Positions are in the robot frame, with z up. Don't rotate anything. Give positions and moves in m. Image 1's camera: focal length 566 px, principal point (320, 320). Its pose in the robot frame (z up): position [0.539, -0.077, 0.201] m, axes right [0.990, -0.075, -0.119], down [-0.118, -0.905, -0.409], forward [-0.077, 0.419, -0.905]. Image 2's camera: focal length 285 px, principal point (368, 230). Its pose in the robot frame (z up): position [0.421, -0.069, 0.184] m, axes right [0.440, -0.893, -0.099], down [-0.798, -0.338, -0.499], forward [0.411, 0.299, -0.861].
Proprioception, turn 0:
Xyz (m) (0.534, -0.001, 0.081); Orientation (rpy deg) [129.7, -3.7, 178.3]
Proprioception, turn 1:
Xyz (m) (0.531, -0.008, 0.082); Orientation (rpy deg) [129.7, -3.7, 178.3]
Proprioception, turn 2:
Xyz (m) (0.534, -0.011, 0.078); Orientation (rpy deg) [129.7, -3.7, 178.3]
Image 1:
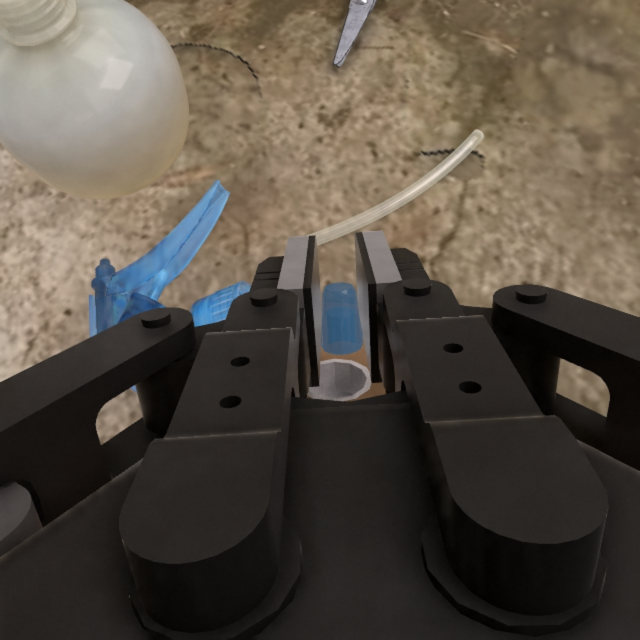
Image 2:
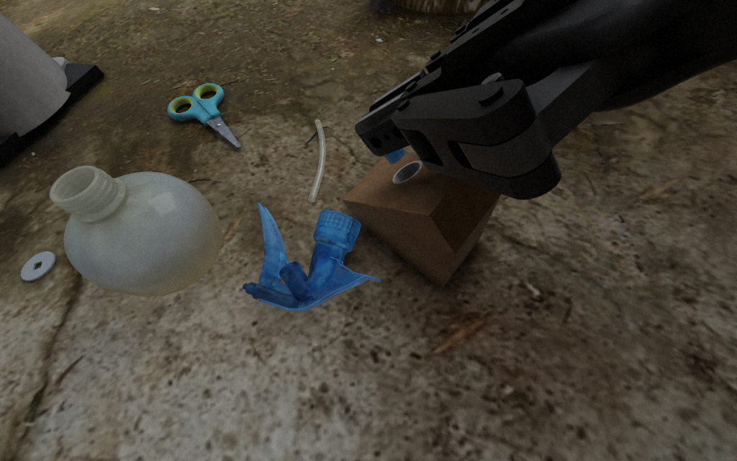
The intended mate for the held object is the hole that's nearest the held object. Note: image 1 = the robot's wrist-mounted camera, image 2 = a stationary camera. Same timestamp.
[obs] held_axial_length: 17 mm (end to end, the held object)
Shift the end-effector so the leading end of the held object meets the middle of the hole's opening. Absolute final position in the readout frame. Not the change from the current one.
(0.531, -0.018, 0.072)
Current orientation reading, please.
[129.7, -3.7, 178.3]
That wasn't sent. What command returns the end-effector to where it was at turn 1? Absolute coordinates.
(0.531, -0.008, 0.082)
